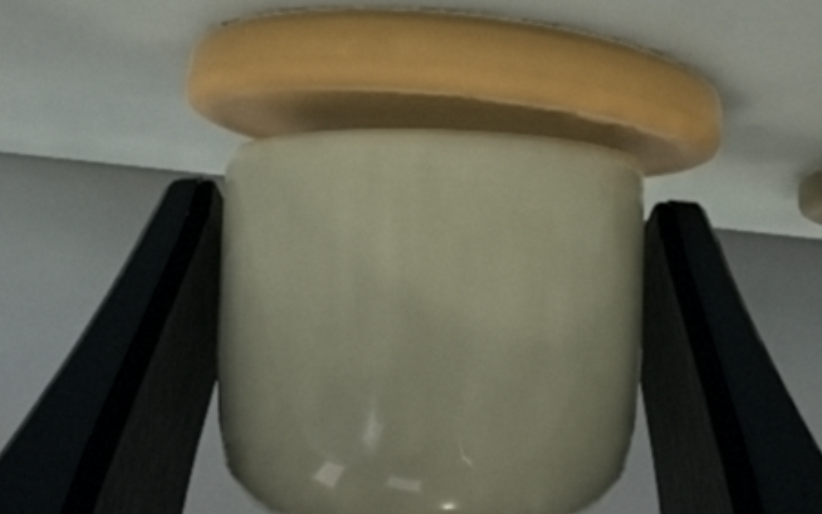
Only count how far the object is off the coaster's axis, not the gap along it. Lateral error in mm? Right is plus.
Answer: -1.6 mm
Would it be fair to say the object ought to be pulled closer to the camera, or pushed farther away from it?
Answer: pushed
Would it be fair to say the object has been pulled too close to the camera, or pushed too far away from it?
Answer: pulled
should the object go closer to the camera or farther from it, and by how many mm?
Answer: farther from the camera, 3.2 mm
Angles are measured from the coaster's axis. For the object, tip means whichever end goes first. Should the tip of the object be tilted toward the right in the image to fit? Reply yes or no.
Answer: yes
